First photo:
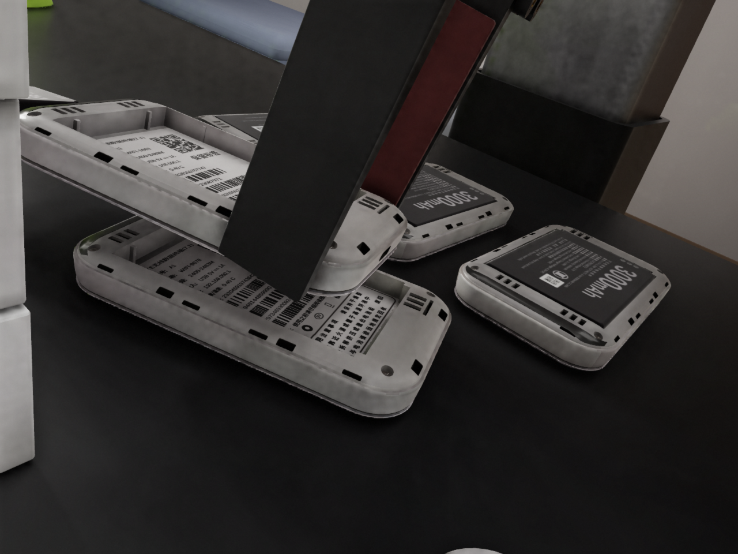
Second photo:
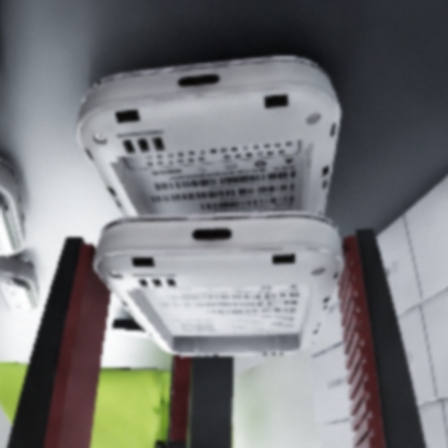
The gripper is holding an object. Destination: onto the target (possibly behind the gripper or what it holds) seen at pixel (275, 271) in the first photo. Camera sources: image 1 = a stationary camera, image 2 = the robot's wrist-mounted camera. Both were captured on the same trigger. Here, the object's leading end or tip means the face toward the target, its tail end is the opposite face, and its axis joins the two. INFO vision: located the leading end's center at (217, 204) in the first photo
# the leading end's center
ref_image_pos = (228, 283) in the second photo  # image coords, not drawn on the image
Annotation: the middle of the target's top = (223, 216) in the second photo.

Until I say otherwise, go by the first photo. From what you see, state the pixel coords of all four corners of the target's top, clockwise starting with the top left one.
(65, 242), (185, 191), (452, 295), (405, 389)

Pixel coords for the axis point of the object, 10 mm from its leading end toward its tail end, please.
(223, 174)

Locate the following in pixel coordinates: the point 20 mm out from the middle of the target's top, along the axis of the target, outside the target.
(286, 213)

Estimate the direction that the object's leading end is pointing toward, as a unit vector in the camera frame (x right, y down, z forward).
[-0.30, 0.86, 0.42]

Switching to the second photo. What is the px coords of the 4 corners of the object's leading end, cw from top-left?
(93, 210), (338, 203), (308, 322), (167, 325)

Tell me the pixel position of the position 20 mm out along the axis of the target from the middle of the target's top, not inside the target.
(227, 280)

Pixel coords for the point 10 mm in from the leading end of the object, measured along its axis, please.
(228, 312)

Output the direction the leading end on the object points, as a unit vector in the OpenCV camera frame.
[0.00, -0.80, 0.60]

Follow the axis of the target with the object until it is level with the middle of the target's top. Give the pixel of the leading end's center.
(226, 245)

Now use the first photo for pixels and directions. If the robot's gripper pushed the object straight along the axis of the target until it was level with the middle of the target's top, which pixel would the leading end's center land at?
(211, 243)

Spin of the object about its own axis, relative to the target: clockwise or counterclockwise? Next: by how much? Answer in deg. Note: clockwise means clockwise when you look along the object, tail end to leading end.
Clockwise, 1°

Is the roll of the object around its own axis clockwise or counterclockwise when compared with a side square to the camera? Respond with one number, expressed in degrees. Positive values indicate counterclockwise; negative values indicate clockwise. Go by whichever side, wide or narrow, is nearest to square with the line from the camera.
-28

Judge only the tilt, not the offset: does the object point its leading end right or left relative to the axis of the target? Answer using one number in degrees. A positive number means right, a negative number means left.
-4

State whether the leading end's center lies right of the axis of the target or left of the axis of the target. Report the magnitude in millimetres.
Left, 20.5 mm

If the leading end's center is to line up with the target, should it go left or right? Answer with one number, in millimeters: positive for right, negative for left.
+20.5

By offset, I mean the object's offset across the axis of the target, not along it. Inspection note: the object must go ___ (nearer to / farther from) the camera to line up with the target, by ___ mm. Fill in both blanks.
Nearer to, 11.3 mm

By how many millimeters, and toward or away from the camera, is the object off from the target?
11.3 mm away from the camera.

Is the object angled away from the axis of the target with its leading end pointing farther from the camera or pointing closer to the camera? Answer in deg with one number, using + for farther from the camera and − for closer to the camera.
-2

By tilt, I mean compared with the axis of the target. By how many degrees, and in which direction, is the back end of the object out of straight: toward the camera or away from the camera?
2°, away from the camera

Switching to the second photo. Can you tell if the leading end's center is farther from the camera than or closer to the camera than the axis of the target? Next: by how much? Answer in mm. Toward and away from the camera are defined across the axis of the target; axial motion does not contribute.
Farther, 23.4 mm

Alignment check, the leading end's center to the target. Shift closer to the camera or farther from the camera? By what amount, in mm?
Closer, 23.4 mm
